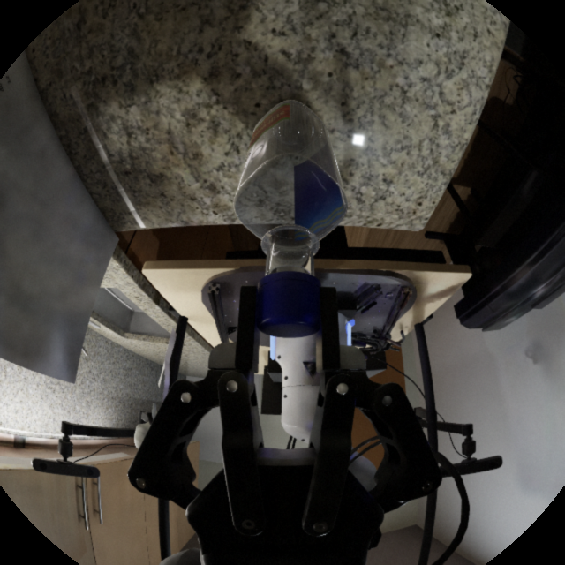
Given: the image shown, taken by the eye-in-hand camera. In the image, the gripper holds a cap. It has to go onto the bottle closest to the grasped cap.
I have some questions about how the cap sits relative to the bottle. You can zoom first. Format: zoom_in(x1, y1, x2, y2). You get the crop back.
zoom_in(230, 240, 340, 350)
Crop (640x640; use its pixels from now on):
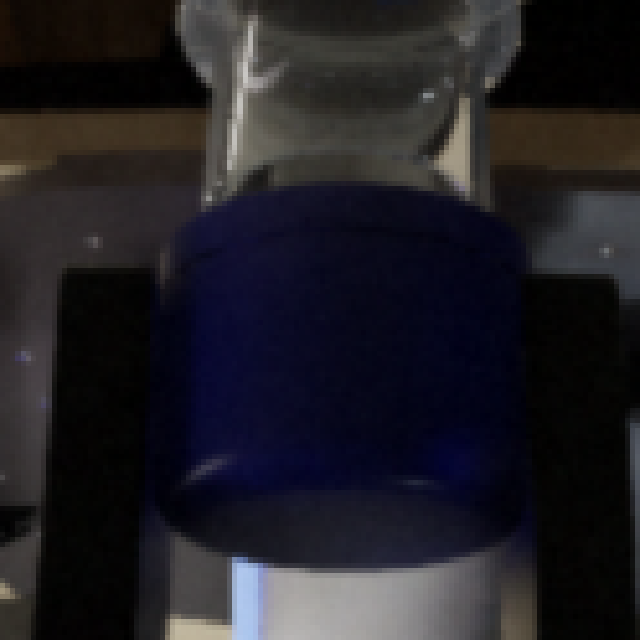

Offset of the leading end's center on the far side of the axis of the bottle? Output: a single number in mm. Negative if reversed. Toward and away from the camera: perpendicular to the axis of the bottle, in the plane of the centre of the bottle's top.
-3.4

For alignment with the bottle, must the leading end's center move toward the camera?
No

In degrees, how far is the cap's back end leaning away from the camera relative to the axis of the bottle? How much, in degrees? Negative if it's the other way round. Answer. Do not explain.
3
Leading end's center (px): (346, 272)
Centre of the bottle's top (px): (347, 222)
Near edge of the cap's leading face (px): (347, 178)
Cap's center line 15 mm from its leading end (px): (345, 444)
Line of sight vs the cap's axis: 64°

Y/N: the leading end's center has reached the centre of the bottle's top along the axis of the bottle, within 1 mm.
No
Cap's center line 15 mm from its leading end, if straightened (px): (343, 441)
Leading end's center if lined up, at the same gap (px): (346, 291)
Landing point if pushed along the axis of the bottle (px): (347, 201)
